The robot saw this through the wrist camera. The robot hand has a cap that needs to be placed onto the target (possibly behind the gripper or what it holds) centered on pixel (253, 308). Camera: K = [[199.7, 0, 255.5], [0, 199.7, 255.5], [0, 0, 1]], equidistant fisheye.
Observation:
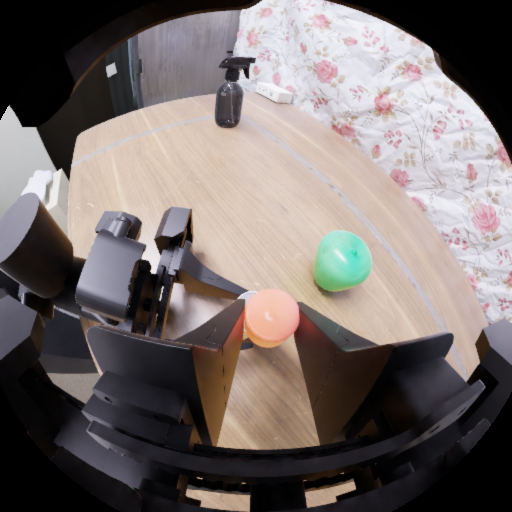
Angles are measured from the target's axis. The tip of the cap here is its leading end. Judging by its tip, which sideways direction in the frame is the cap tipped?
Right

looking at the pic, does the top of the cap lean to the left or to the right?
left

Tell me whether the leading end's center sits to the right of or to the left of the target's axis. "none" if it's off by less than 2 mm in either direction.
Right

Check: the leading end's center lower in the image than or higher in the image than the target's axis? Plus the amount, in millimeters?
Lower, 11.9 mm

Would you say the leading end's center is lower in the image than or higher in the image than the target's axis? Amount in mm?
Lower, 11.9 mm

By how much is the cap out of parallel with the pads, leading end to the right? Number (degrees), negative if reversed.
1

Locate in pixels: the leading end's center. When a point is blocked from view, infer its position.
[268, 324]

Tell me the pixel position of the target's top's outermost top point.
[253, 290]

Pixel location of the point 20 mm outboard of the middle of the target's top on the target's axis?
[259, 300]

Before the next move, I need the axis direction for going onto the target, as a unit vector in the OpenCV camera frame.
[-0.16, 0.47, 0.87]

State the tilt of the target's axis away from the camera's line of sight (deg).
16 deg

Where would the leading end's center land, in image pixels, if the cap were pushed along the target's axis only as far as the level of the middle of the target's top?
[264, 327]

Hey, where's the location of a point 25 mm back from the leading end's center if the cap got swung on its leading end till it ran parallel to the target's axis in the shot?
[279, 316]
